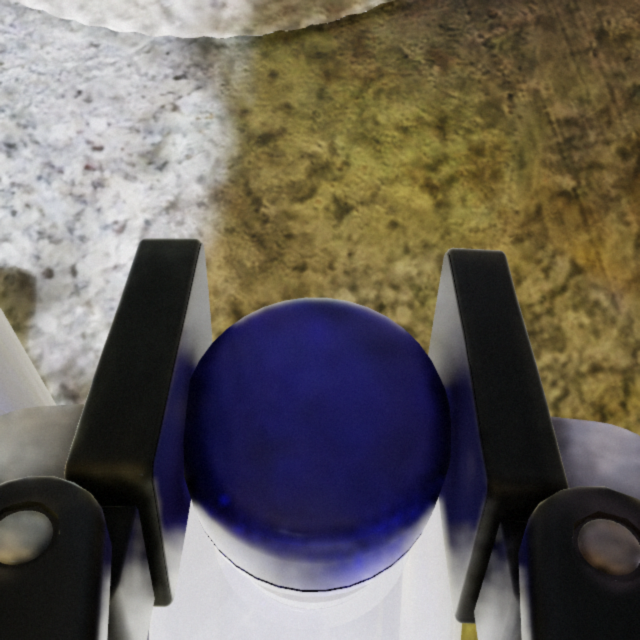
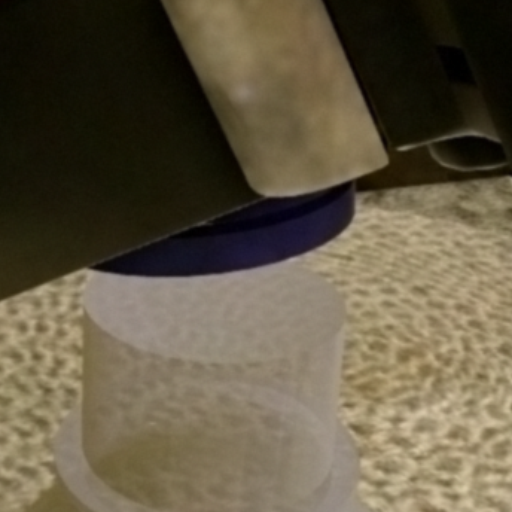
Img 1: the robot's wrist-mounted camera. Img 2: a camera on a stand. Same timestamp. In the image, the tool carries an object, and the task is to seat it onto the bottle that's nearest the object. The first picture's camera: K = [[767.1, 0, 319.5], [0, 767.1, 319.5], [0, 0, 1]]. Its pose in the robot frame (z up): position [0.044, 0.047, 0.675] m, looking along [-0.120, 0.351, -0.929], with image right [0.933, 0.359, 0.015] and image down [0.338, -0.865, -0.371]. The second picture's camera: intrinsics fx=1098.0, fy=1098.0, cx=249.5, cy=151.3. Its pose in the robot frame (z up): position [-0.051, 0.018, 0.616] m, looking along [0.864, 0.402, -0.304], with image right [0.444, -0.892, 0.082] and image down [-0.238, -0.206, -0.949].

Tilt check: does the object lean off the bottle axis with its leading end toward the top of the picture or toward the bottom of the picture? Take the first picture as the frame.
down

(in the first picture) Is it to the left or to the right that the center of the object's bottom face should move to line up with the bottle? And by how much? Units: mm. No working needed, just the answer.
0 mm

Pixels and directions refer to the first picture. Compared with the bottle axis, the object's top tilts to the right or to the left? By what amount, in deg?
0°

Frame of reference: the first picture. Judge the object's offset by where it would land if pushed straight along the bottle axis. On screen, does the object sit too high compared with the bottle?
Yes

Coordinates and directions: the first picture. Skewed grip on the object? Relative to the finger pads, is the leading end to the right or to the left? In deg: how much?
right, 1°

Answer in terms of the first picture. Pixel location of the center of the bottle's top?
(313, 500)

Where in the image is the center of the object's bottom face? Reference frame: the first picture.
(314, 470)

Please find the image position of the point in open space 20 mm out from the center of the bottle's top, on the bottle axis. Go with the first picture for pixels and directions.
(314, 473)

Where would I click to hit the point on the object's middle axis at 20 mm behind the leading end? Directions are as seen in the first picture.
(315, 408)

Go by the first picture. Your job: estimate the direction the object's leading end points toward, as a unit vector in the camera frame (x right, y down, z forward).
[-0.01, 0.49, 0.87]

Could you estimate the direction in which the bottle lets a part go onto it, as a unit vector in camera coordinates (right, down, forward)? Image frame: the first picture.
[-0.01, 0.37, 0.93]

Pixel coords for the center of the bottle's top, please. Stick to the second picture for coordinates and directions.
(215, 296)

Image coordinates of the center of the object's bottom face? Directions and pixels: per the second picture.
(196, 213)

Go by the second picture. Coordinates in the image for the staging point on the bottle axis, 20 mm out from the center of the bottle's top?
(231, 103)

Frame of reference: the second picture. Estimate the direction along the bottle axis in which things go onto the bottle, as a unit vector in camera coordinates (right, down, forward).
[-0.08, 0.95, 0.30]

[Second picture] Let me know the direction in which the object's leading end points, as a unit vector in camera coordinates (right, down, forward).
[0.05, 0.95, 0.29]

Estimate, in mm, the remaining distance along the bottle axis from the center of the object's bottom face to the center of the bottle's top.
9 mm

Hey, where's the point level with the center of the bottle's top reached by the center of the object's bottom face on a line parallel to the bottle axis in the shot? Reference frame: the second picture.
(190, 293)

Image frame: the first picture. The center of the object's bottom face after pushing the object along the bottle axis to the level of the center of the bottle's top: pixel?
(313, 482)

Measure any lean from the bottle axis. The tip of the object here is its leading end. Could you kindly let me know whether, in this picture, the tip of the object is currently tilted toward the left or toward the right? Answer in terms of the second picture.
The tip is tilted toward the right.
